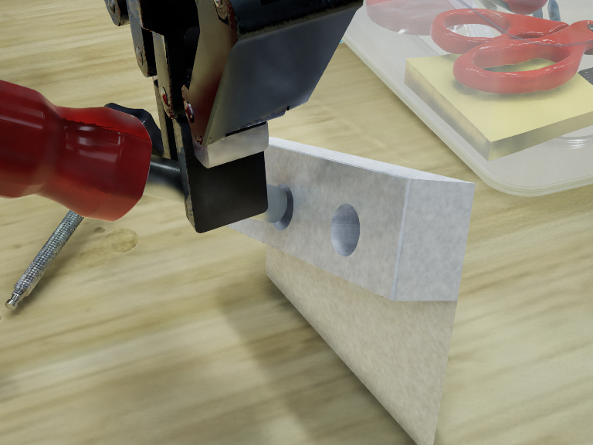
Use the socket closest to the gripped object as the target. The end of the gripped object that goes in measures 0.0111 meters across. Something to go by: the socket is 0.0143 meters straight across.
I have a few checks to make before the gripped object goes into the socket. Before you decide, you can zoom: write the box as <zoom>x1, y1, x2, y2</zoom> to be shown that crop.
<zoom>230, 160, 330, 260</zoom>
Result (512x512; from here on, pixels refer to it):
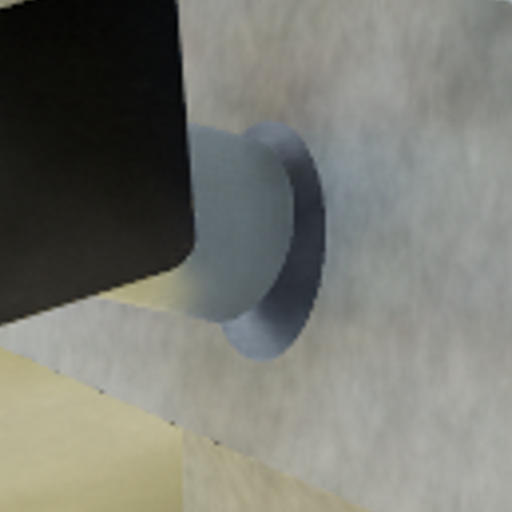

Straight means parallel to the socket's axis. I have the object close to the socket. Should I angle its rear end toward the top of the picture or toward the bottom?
Bottom

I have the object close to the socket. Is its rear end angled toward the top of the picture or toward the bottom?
Top

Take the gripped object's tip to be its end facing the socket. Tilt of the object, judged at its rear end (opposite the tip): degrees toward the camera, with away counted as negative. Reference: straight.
8°

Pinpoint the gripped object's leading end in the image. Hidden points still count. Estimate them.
(239,231)

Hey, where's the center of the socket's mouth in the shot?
(264,240)

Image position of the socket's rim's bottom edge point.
(258,361)

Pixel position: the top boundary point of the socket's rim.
(270,119)

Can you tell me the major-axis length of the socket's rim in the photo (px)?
241 px

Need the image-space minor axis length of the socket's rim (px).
119 px

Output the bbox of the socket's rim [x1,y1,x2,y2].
[206, 120, 325, 361]

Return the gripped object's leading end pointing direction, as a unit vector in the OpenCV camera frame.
[0.77, 0.18, 0.61]

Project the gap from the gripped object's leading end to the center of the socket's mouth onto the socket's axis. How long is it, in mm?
2.1 mm

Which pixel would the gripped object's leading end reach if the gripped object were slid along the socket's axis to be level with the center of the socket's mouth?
(271,233)
